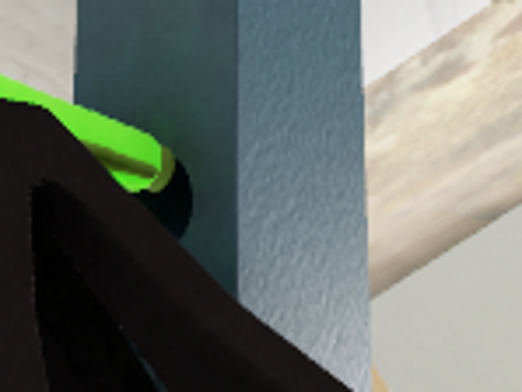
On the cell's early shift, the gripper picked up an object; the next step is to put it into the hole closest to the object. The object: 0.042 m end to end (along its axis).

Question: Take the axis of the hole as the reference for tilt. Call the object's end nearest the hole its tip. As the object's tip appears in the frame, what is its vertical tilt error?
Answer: Tip tilted down
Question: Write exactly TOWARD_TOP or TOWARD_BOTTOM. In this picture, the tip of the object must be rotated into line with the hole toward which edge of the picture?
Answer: TOWARD_TOP
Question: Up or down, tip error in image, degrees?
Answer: Down 12°
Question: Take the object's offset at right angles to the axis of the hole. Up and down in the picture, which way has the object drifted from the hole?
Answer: Up
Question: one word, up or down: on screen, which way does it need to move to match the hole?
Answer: down
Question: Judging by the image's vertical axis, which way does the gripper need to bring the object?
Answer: Down
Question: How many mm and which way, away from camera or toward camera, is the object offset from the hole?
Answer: 1.2 mm toward the camera.
